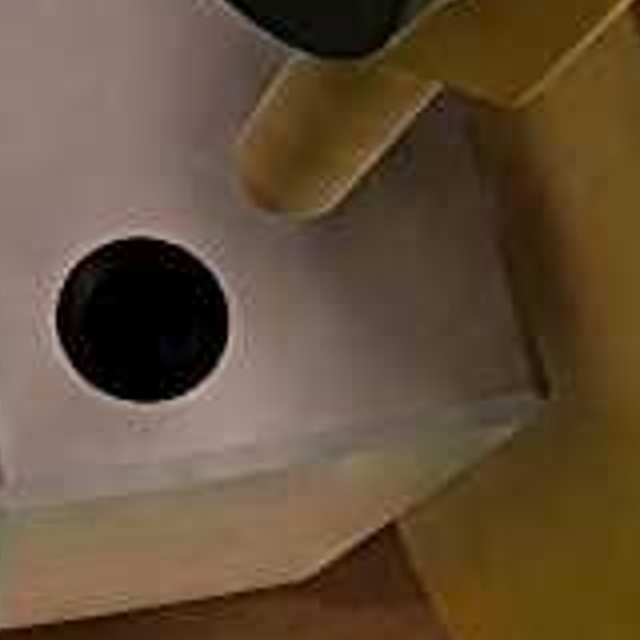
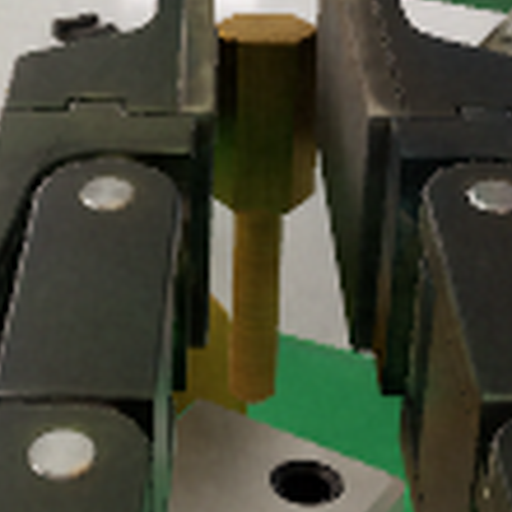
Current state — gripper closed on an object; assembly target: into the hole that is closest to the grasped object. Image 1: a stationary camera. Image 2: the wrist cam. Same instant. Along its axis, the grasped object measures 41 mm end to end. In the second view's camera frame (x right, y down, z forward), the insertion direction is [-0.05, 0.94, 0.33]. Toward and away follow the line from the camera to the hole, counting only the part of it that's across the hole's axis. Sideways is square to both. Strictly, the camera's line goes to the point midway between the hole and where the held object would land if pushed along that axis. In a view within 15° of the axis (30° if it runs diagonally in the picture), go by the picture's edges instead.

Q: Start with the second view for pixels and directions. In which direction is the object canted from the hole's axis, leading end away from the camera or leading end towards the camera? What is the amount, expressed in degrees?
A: Towards, 4 deg

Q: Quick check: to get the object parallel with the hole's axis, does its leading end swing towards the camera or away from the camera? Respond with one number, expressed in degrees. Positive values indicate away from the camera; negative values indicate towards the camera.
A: 4

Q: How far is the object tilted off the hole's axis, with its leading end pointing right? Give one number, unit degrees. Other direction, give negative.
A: 2
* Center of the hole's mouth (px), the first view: (143, 319)
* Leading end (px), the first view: (288, 167)
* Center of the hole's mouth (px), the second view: (306, 482)
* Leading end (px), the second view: (252, 395)
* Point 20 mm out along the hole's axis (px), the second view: (319, 320)
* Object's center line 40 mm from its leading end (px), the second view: (265, 35)
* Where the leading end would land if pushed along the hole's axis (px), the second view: (246, 477)
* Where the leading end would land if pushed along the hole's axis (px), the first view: (251, 241)

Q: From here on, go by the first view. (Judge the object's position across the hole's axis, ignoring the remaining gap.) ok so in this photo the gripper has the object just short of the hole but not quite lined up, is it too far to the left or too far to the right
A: too far to the right

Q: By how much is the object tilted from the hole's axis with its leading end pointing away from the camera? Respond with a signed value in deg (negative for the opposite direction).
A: 0
